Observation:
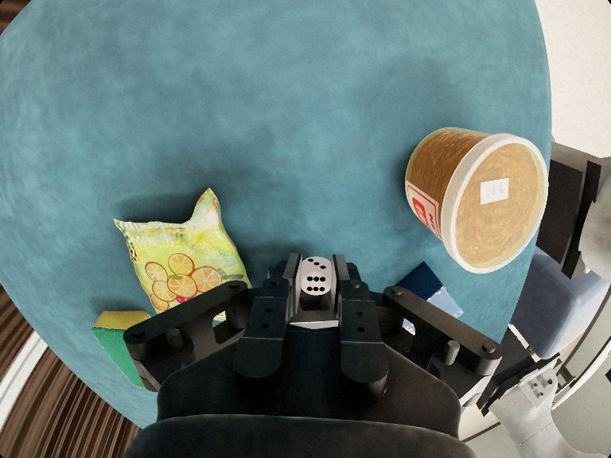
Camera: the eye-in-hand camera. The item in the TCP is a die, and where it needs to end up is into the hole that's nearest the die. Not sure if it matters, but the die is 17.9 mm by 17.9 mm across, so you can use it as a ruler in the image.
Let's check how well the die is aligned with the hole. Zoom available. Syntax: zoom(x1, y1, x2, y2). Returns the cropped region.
zoom(250, 240, 350, 340)
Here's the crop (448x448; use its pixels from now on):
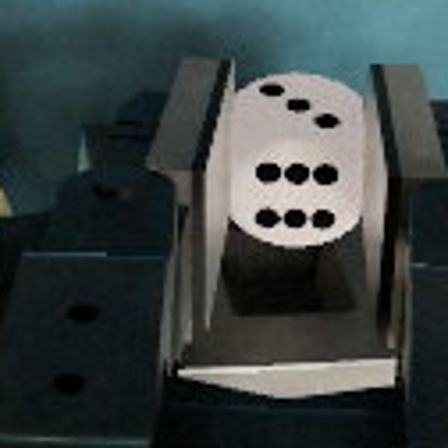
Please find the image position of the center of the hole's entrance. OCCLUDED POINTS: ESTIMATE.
[282, 270]
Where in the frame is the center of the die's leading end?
[294, 209]
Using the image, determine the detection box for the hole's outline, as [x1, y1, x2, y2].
[209, 229, 360, 316]
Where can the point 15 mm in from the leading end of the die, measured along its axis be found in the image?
[298, 122]
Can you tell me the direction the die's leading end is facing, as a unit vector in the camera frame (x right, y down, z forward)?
[-0.01, 0.91, 0.42]
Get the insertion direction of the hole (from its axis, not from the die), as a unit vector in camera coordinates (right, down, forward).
[-0.15, 0.89, 0.43]
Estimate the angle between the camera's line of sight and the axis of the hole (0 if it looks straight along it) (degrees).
49.7 deg
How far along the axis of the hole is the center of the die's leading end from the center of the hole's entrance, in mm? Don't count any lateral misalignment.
9.8 mm
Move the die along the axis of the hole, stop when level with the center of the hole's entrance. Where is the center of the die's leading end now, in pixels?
[282, 260]
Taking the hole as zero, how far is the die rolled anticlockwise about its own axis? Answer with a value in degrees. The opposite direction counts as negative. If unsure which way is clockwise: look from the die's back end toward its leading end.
-14.3
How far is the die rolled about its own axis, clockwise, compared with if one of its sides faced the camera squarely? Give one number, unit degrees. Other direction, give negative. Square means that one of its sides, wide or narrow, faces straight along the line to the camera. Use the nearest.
-1.0
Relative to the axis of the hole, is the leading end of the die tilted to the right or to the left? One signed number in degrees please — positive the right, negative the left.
+7.9
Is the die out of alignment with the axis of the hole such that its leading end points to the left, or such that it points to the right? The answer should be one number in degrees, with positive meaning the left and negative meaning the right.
-7.9
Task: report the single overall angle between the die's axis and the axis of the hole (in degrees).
8.0 deg
